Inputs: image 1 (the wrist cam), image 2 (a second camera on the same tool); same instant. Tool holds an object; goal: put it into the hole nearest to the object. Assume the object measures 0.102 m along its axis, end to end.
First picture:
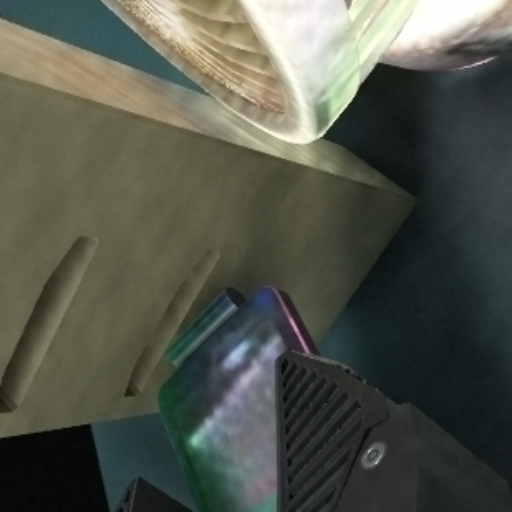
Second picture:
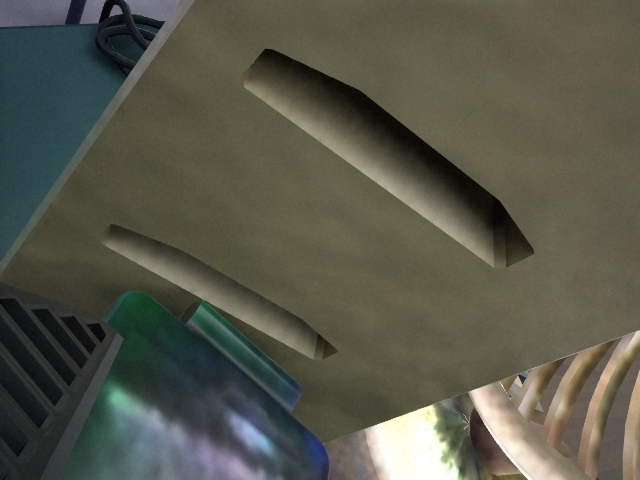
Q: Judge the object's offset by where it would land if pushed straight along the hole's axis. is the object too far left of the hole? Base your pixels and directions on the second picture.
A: no

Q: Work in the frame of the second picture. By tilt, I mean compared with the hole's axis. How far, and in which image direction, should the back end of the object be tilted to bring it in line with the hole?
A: 3° to the right

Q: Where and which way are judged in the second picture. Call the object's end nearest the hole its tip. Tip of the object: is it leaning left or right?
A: Right.

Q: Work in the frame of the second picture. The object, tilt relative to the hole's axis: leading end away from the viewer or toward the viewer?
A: away

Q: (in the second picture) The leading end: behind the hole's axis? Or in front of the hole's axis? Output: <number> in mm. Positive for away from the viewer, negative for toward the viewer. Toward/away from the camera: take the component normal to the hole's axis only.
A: 7

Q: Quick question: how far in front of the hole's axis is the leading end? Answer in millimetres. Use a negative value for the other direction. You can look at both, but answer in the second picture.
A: -7
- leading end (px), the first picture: (202, 318)
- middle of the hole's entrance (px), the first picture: (167, 327)
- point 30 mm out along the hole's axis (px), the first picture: (238, 395)
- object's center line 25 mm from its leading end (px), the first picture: (232, 387)
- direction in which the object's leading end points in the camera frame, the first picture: [-0.30, -0.80, 0.52]
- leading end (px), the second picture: (242, 346)
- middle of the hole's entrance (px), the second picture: (229, 296)
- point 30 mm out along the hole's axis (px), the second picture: (182, 447)
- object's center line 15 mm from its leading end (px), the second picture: (223, 399)
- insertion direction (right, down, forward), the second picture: [0.16, -0.75, 0.64]
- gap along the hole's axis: 6 mm
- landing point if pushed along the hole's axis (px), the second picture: (249, 321)
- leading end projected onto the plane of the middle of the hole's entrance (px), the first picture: (188, 306)

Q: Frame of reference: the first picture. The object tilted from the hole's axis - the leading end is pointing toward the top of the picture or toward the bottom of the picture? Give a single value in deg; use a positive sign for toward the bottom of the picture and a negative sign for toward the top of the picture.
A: -19

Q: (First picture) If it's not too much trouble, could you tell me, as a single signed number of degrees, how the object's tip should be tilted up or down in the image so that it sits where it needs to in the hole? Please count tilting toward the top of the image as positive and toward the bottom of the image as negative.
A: -19°

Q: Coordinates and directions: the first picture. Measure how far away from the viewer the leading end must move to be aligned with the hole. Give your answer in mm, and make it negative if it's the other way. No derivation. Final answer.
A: -1
